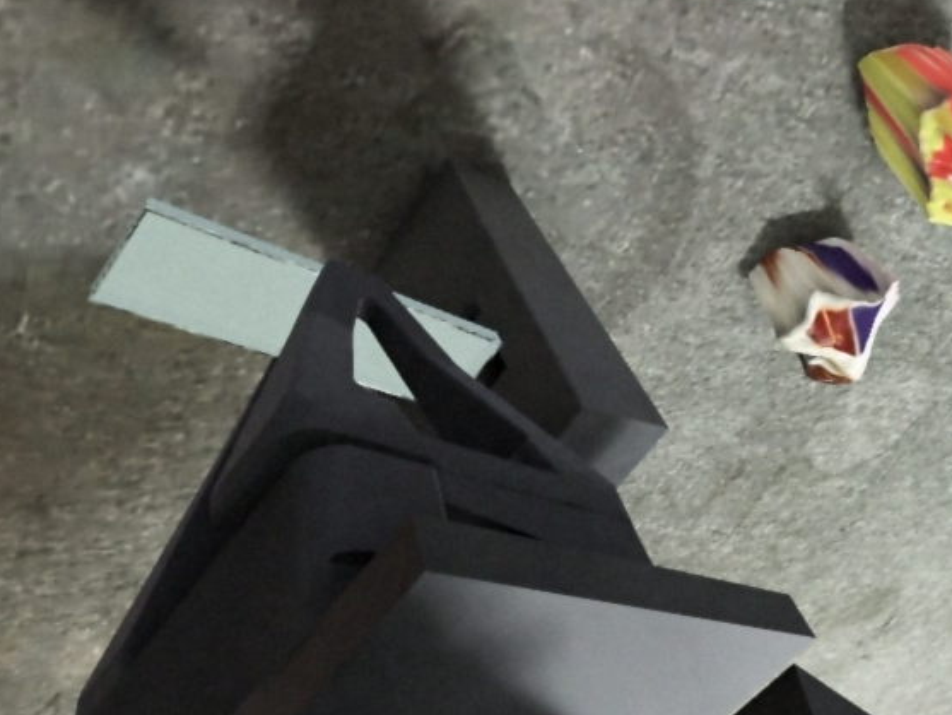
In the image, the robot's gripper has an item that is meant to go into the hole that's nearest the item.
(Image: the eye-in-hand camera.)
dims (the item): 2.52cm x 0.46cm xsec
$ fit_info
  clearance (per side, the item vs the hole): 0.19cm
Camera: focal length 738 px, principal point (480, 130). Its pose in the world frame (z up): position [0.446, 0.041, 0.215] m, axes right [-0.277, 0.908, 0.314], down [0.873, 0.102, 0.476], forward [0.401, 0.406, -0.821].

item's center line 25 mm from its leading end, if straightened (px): (395, 352)
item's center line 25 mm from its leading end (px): (397, 345)
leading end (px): (472, 371)
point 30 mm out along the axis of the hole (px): (377, 372)
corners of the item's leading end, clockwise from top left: (497, 332), (502, 344), (448, 411), (444, 398)

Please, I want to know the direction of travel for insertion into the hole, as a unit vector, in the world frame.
[0.30, 0.95, 0.00]
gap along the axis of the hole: 1.6 mm
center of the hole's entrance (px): (471, 394)

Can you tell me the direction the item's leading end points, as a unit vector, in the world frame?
[0.36, 0.93, 0.04]

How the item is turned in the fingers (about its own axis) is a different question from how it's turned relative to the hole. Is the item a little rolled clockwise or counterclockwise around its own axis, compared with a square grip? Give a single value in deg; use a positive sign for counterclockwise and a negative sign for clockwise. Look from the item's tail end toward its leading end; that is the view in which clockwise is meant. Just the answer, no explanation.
2

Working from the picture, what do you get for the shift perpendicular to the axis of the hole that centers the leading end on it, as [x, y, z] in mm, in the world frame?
[4.4, -1.4, 3.3]

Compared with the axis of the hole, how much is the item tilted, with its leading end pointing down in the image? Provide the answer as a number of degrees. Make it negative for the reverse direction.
4

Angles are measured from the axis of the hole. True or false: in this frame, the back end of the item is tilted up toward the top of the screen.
True

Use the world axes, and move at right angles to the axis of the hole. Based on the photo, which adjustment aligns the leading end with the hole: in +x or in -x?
+x
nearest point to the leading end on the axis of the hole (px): (467, 393)

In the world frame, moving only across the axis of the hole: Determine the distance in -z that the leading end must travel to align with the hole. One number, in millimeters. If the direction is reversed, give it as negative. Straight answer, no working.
-3.3

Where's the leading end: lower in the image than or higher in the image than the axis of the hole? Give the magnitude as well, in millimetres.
5.6 mm higher
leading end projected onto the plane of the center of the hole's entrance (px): (477, 373)
